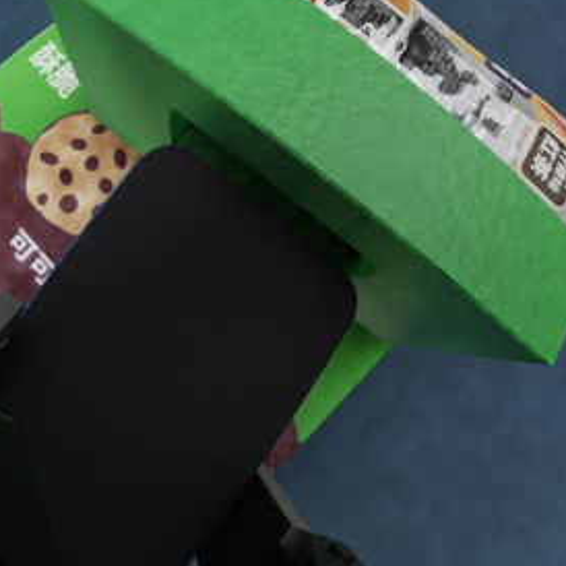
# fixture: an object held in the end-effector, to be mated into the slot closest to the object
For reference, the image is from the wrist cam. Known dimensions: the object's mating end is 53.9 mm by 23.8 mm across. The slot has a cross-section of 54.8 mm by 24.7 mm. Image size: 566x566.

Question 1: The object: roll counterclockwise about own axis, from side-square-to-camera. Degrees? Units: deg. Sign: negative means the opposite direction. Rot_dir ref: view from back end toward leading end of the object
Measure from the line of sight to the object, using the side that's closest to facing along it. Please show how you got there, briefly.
Across its leading end, its midline runs from (176, 148) to (333, 275)
Square to the camera, that would run from (174, 155) to (344, 274)
So it's rolled about 15° clockwise
Answer: -15
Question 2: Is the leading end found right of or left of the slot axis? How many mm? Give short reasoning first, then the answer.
Leading end at (259, 214), slot at (267, 201)
Gap along the axis ≈ 4.3 mm
Pushed straight in, it lands at (271, 199)
Its miss has a component of 2.1 px right
Scale that way ≈ 4.66 px/mm
Offset = 2.1 / 4.66 = 0.5 mm
Answer: 0.5 mm right
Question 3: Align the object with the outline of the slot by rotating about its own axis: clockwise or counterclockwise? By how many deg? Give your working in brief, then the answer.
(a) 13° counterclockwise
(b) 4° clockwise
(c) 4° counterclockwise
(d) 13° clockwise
Across its leading end, its midline runs from (176, 148) to (333, 275)
Matched to the slot, that would run from (174, 154) to (343, 274)
So it's rolled about 13° clockwise
Answer: a
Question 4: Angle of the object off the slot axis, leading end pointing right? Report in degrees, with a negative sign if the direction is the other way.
-2
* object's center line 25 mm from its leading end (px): (190, 314)
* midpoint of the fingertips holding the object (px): (108, 421)
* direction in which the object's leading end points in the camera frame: [0.55, -0.80, 0.24]
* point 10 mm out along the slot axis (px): (239, 237)
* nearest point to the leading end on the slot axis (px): (255, 216)
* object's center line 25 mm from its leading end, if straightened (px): (186, 310)
